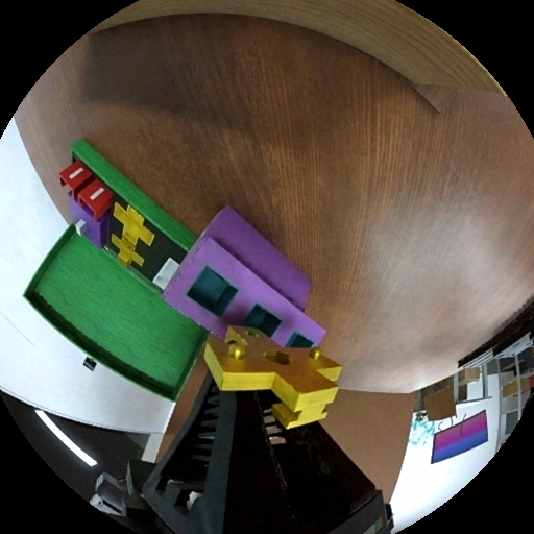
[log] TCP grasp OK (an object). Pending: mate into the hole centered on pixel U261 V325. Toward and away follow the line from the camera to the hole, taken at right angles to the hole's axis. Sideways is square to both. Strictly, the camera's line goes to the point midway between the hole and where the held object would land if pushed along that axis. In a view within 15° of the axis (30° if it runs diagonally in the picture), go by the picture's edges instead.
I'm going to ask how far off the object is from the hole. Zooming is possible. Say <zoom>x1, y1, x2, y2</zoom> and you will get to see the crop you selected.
<zoom>160, 270, 310, 420</zoom>
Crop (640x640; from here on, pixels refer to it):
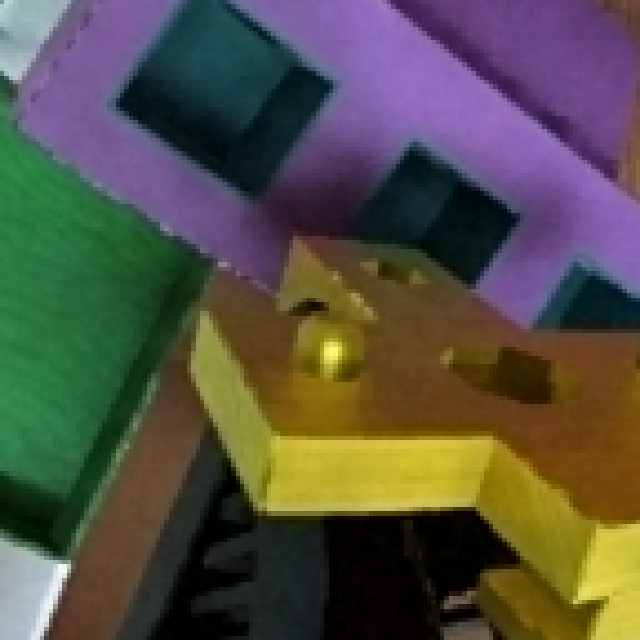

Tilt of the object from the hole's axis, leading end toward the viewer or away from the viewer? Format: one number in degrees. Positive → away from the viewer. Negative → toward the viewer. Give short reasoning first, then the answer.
If it were straight, the object would be seen about 30° from end-on
It's seen about 32° from end-on
Its tail end leans 32 - 30 = 2° away from the viewer, so its leading end points toward the viewer
So: -2

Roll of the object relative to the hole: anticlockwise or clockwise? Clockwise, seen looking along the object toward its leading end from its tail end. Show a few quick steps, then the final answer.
Across its leading end, its midline runs from x=332, y=341 to x=358, y=241
Matched to the hole, that would run from x=314, y=336 to x=376, y=247
So it's rolled about 22° anticlockwise
So: Anticlockwise

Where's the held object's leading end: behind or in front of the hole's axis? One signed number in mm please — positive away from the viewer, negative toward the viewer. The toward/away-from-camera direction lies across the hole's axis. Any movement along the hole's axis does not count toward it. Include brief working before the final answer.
Leading end at x=345, y=292, hole at x=433, y=234
Gap along the axis ≈ 3.0 mm
Pushed straight in, it lands at x=336, y=282
Its miss has a component of 38.9 px toward the viewer
Scale that way ≈ 7.07 px/mm
Offset = 38.9 / 7.07 = 5.5 mm
So: -5.5
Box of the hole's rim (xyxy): [336, 140, 521, 319]
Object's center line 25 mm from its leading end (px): x=444, y=392
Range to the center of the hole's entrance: 10.9 cm
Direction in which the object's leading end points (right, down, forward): [-0.47, -0.08, 0.88]
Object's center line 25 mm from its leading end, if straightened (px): x=438, y=391
